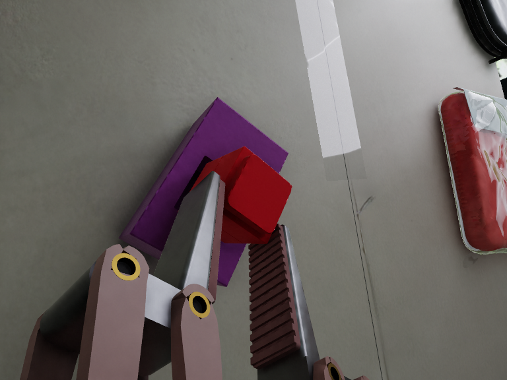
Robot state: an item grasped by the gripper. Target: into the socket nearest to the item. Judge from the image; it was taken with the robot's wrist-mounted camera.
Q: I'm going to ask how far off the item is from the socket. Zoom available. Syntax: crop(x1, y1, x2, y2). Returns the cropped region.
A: crop(140, 160, 300, 320)
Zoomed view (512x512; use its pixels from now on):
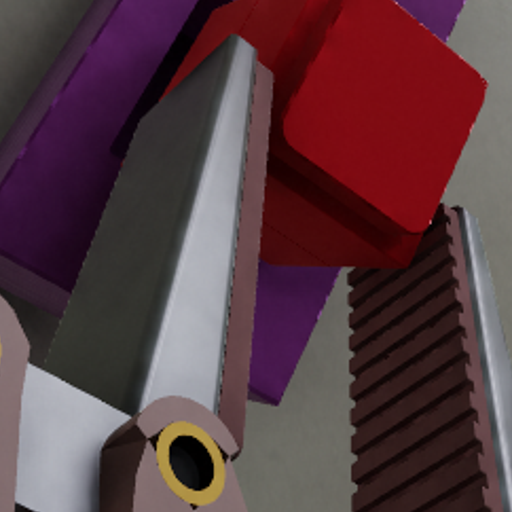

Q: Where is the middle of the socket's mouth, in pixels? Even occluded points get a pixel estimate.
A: (244, 118)

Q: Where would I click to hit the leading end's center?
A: (243, 137)

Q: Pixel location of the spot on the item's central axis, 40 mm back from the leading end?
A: (378, 110)

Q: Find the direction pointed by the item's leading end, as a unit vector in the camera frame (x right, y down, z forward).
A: [-0.56, 0.13, 0.82]

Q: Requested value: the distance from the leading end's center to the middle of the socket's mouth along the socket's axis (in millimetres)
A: 4.8 mm

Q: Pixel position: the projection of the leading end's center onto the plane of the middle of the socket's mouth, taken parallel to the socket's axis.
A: (233, 141)

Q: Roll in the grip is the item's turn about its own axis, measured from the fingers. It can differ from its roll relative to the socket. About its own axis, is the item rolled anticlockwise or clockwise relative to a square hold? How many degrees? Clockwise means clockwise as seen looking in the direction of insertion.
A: 0°

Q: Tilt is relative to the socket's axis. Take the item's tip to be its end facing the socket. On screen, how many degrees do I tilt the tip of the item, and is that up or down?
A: 4°, down

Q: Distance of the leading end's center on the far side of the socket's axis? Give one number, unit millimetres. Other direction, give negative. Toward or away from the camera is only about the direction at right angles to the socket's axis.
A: -3.5

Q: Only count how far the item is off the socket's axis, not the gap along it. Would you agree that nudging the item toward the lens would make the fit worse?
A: Yes

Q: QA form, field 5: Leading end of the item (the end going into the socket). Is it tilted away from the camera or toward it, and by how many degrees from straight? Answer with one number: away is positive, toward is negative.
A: -3°

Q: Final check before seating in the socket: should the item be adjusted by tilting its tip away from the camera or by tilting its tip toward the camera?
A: It should be adjusted by tilting its tip 3° away from the camera.
